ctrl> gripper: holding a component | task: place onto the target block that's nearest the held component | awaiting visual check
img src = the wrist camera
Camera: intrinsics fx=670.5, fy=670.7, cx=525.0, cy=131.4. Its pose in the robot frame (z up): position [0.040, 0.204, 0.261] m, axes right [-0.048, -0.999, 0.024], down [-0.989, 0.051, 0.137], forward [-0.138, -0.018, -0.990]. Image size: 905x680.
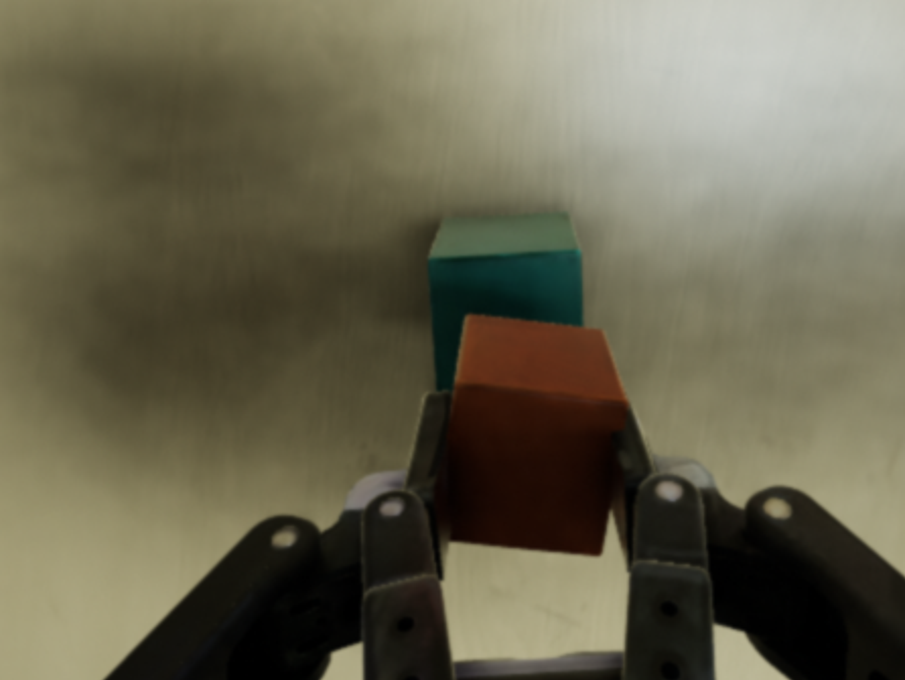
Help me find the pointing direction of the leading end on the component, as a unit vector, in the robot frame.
[-0.01, 0.00, -1.00]
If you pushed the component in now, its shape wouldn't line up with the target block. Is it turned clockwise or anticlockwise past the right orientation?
It's turned clockwise past it.
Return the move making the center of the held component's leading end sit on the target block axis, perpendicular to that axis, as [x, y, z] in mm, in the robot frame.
[3.1, 5.0, 0.0]
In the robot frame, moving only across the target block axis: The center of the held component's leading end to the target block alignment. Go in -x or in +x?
+x
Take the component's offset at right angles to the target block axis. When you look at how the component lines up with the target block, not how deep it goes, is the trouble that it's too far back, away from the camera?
Yes
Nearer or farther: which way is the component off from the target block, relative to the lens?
Farther
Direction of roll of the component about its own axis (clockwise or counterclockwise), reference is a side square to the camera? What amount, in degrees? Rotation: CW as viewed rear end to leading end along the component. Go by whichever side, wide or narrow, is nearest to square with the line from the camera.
clockwise, 11°
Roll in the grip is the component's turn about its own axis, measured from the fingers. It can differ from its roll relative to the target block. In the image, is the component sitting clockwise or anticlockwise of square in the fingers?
clockwise
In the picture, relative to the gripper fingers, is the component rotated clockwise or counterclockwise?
It's rotated clockwise.
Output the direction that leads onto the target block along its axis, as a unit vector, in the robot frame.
[0.00, 0.00, -1.00]
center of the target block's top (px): (507, 326)
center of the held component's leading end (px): (525, 385)
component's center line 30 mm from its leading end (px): (529, 448)
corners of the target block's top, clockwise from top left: (425, 258), (581, 250), (587, 392), (435, 401)
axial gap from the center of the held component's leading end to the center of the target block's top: 33 mm
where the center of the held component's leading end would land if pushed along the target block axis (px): (523, 334)
